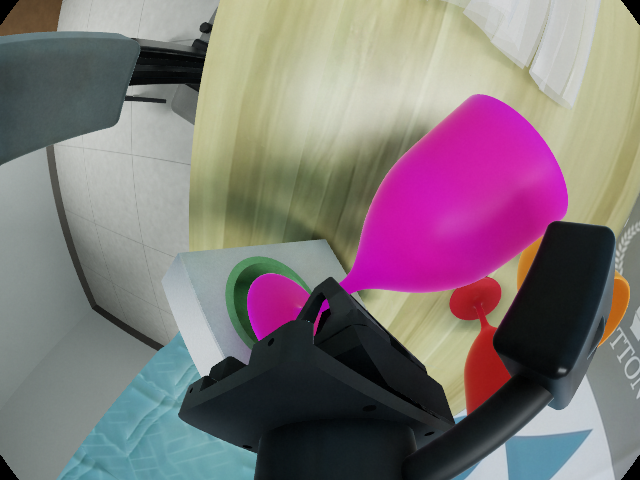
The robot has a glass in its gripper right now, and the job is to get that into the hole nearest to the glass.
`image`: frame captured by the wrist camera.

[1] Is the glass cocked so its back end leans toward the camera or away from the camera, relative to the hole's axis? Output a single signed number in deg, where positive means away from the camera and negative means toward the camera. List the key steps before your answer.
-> If it were straight, the glass would be seen about 47° from end-on
It's seen about 54° from end-on
Its back end leans 54 - 47 = 7° away from the camera, so its leading end points toward the camera
Final answer: 7
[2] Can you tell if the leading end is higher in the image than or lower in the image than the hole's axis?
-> lower
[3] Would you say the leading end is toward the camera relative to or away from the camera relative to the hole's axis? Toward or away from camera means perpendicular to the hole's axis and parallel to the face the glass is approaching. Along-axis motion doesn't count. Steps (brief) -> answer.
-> Leading end at (292, 322), hole at (280, 308)
Gap along the axis ≈ 17.7 mm
Pushed straight in, it lands at (277, 331)
Its miss has a component of 14.9 px toward the camera
Scale that way ≈ 0.96 px/mm
Offset = 14.9 / 0.96 = 15.5 mm
Final answer: toward
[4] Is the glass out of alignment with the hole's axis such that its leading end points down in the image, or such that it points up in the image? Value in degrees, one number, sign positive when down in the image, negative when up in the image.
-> 1
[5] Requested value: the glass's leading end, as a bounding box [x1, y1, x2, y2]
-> [246, 274, 330, 375]
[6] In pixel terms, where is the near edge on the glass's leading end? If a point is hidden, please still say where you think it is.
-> (260, 344)
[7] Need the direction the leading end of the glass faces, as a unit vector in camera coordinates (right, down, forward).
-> [-0.73, 0.58, 0.36]
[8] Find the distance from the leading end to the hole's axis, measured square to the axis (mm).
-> 20.4 mm
